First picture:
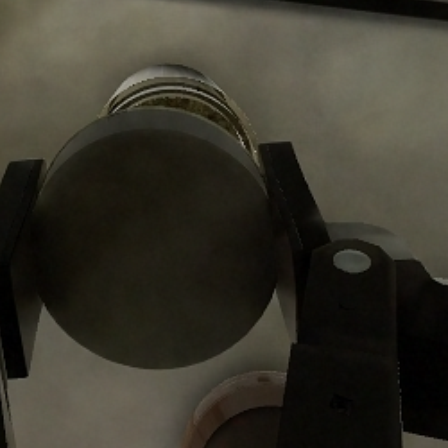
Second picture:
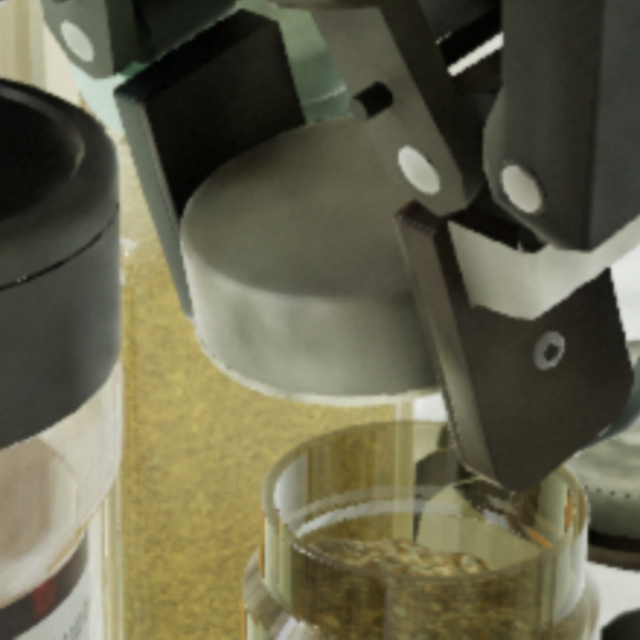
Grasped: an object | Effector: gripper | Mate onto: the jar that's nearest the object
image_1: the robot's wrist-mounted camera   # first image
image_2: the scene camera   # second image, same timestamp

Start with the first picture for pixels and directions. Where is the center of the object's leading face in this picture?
(153,219)
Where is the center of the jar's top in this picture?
(172,176)
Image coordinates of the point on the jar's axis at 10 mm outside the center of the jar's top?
(173,185)
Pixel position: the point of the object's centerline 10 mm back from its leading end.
(153,244)
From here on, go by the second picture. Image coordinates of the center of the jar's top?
(423,495)
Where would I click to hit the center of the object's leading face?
(386,297)
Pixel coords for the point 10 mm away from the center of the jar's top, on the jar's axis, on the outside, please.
(426,420)
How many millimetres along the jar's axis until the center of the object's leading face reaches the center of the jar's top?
25 mm
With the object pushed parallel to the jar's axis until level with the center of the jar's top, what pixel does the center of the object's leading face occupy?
(381,488)
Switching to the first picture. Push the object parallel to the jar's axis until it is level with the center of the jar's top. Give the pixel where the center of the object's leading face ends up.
(154,190)
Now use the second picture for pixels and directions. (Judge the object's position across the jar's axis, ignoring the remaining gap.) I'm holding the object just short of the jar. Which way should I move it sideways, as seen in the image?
Right.
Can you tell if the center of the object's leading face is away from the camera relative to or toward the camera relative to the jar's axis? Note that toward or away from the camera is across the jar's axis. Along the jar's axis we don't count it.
away
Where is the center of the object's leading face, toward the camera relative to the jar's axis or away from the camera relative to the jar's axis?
away
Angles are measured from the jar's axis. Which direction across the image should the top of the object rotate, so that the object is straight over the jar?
Right
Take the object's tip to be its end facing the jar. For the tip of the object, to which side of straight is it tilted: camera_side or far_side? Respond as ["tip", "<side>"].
["tip", "far_side"]
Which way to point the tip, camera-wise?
Toward the camera.
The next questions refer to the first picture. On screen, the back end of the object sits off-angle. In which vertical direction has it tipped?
Down
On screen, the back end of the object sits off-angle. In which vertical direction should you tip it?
Up
